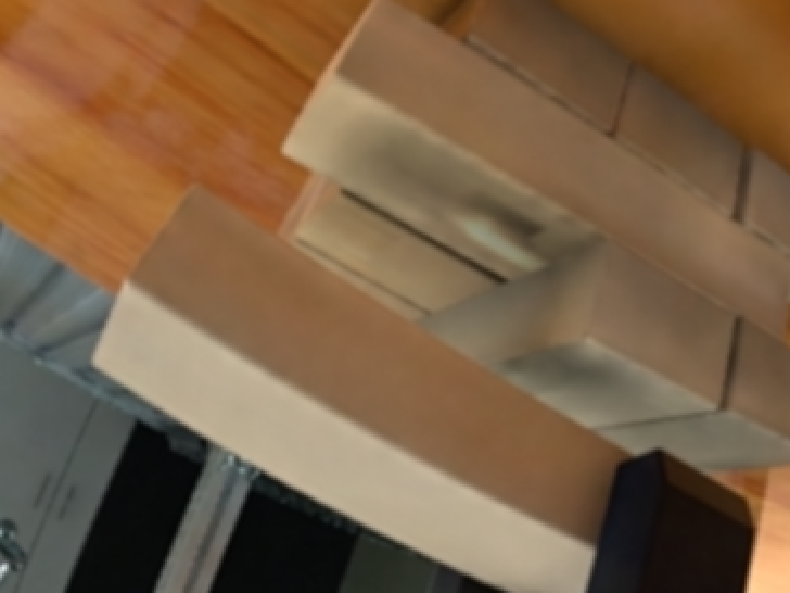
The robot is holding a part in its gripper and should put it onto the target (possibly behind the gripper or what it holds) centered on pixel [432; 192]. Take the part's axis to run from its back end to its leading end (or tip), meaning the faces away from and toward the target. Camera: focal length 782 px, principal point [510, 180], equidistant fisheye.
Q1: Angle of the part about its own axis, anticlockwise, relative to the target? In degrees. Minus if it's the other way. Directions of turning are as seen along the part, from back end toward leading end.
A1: -1
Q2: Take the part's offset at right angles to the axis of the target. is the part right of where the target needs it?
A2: yes
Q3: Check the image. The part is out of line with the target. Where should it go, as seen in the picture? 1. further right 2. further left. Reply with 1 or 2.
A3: 2
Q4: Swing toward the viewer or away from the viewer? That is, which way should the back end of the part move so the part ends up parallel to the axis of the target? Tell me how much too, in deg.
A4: away, 15 deg
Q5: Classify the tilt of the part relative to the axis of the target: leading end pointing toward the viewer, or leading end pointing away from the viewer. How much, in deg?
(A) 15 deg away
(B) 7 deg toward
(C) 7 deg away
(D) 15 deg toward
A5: A
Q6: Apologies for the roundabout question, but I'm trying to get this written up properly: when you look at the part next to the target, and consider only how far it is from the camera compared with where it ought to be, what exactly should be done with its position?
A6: Move it closer to the camera
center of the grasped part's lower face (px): [431, 398]
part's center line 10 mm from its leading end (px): [407, 467]
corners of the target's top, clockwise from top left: [330, 71], [606, 235], [509, 282], [276, 152]
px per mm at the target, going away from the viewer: 3.7
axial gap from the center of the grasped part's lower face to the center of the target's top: 25 mm
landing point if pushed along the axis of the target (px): [490, 230]
